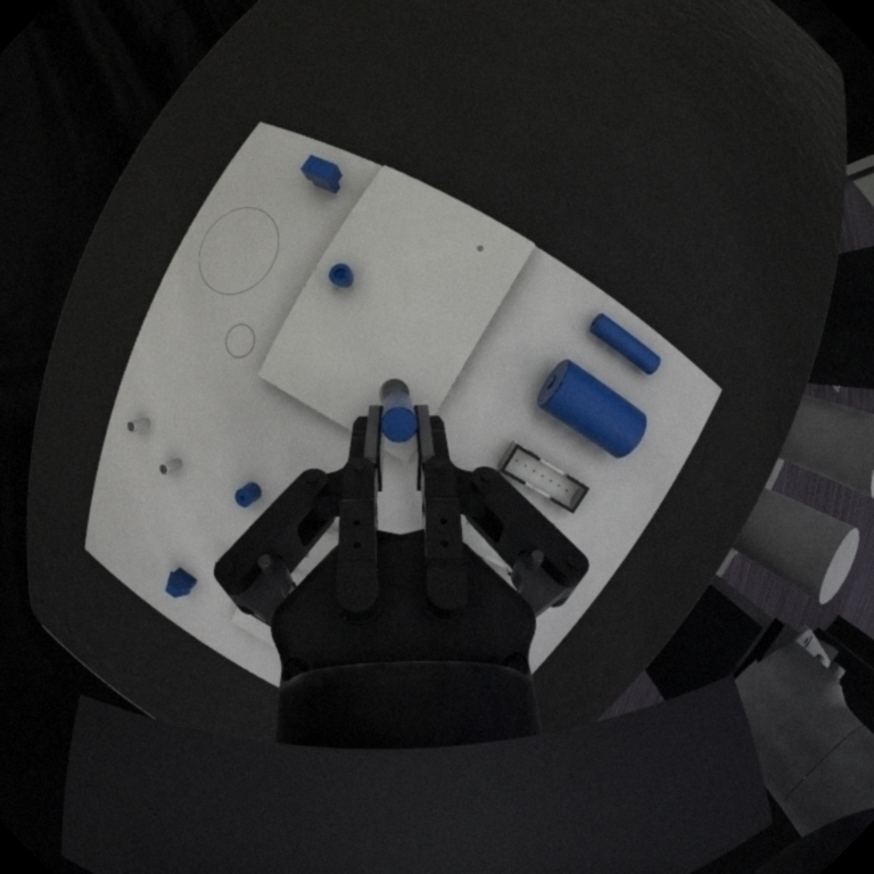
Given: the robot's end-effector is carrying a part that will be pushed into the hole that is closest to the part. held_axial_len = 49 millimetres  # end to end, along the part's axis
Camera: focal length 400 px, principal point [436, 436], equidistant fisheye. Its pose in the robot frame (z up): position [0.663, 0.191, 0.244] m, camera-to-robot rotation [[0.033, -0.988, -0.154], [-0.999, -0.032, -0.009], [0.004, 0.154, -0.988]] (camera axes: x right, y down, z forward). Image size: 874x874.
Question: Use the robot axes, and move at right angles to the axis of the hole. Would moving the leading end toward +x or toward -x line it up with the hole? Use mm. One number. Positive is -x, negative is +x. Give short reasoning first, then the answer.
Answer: Move to the right ≈ -2.5 mm, along [0.03, -1.00, 0.00]
Move toward the bottom of the picture ≈ -6.2 mm, along [-1.00, -0.03, 0.00]
x: -2.5 × 0.03 + -6.2 × -1.0 = 6.1 mm
=> -6.1
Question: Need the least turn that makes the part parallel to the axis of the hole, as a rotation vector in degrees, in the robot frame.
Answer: [-6, 5, 0]
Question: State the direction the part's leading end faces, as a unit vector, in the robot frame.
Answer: [0.09, 0.11, -0.99]
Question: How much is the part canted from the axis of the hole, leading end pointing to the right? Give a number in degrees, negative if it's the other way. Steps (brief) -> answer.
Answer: Leading end at [398, 405]
30 mm back along its center line: [398, 416]
If it were straight, that would be at [392, 410]
The difference has a component of 6.4 px to the right
At about 2.08 px/mm, that's 6.4 / 2.08 = 3.1 mm
Its back end leans asin(3.1 / 30) = 6° that way, so its leading end points to the left
=> -6
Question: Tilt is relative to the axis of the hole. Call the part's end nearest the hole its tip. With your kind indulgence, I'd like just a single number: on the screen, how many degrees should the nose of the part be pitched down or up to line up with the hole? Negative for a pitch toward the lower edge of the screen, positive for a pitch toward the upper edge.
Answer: -6°
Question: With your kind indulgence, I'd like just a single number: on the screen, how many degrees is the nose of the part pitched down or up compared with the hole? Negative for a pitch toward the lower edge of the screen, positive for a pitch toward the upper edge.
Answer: +6°
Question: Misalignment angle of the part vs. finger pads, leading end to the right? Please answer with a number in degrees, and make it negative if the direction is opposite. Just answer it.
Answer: -1
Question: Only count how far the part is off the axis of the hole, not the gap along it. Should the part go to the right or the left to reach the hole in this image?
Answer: The left
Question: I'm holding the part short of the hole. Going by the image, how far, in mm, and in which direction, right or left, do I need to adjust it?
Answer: 2.5 mm, left
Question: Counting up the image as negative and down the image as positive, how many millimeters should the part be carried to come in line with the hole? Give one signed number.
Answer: -6.2 mm
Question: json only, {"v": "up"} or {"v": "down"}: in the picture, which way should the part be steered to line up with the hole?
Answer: {"v": "up"}
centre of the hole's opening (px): [394, 394]
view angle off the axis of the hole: 6°
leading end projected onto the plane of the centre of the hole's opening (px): [398, 405]
